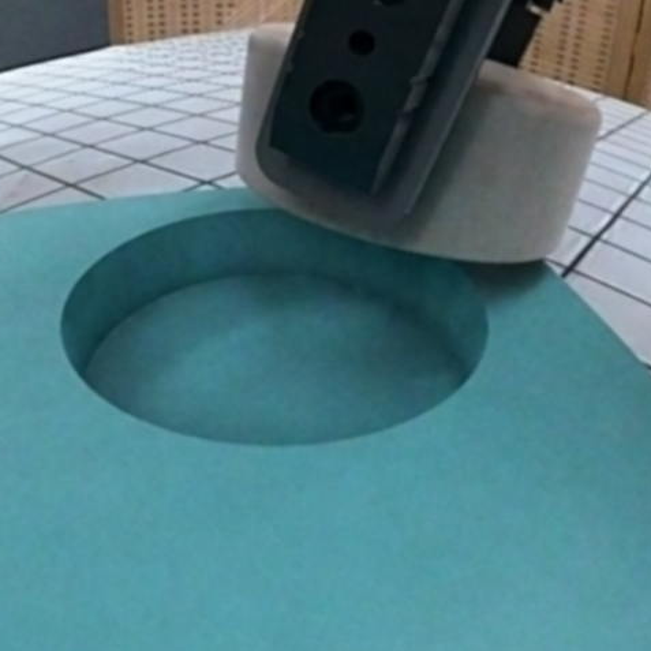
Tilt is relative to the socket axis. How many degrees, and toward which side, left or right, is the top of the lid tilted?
7 degrees, right
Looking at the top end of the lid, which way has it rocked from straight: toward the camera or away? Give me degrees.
Away from the camera, 3°
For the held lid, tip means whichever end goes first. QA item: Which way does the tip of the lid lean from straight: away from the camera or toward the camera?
The tip leans 3° toward the camera.
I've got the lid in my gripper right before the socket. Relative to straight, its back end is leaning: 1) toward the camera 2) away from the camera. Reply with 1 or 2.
2
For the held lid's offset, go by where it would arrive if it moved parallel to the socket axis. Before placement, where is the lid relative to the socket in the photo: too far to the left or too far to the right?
It's too far to the right.
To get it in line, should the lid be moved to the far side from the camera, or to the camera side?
To the camera side, 28.4 mm.
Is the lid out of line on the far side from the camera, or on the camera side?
On the far side from the camera, 28.4 mm.
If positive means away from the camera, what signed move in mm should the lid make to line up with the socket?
-28.4 mm
